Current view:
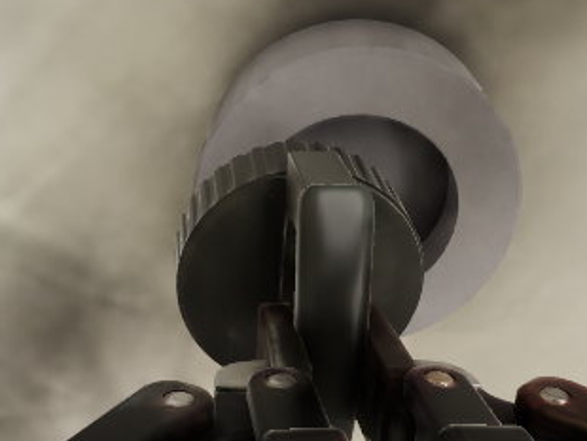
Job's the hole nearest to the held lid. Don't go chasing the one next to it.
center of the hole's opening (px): (352, 215)
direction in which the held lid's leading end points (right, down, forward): [-0.06, -0.51, 0.86]
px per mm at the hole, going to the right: 3.0

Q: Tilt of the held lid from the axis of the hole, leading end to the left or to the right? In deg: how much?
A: left, 8 deg

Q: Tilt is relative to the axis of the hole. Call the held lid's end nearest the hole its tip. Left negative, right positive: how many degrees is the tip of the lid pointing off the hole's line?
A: -8°

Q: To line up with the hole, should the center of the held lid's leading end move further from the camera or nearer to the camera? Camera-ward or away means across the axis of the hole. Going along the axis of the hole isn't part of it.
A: further

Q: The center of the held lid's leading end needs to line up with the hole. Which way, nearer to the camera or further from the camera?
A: further
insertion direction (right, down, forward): [0.07, -0.55, 0.83]

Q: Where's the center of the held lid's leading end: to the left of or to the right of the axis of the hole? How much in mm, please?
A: left, 20.2 mm

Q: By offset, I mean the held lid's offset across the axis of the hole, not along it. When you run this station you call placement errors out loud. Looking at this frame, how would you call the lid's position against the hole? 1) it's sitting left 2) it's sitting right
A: 1
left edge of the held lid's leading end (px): (175, 268)
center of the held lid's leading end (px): (291, 253)
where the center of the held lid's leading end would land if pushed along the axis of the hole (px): (292, 200)
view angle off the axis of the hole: 26 deg
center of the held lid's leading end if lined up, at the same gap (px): (360, 269)
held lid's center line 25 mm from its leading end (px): (303, 295)

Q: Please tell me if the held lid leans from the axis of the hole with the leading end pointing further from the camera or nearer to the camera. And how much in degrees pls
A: further, 1 deg

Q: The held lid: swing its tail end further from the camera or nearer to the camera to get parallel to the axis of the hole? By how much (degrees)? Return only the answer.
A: further, 1 deg
